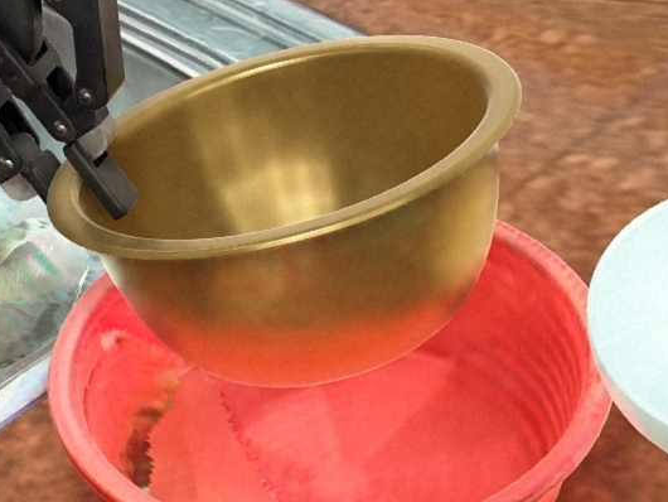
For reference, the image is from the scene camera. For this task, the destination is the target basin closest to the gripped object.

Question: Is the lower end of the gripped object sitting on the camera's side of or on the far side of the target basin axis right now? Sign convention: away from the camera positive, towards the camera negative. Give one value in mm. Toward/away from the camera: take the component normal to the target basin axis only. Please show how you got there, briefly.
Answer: Lower end at (332, 324), target basin at (331, 357)
Gap along the axis ≈ 18.1 mm
Pushed straight in, it lands at (334, 357)
Its miss has a component of 0.7 px towards the camera
Scale that way ≈ 1.53 px/mm
Offset = 0.7 / 1.53 = 0.5 mm
Answer: -0.5

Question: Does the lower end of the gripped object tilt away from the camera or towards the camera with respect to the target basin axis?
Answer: Towards

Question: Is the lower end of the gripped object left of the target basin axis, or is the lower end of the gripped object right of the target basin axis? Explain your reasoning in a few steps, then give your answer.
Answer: Lower end at (332, 324), target basin at (331, 357)
Gap along the axis ≈ 18.1 mm
Pushed straight in, it lands at (334, 357)
Its miss has a component of 3.6 px right
Scale that way ≈ 2.39 px/mm
Offset = 3.6 / 2.39 = 1.5 mm
Answer: Right

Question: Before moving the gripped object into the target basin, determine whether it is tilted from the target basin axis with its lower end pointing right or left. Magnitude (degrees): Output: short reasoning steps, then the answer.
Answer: Lower end at (332, 324)
50 mm back along its center line: (303, 217)
If it were straight, that would be at (327, 228)
The difference has a component of 23.6 px left
At about 2.46 px/mm, that's 23.6 / 2.46 = 9.6 mm
Its top leans asin(9.6 / 50) = 11° that way, so its lower end points right
Answer: 11° right
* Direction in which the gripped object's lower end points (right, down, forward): [0.23, 0.89, 0.40]
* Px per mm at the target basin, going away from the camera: 1.5
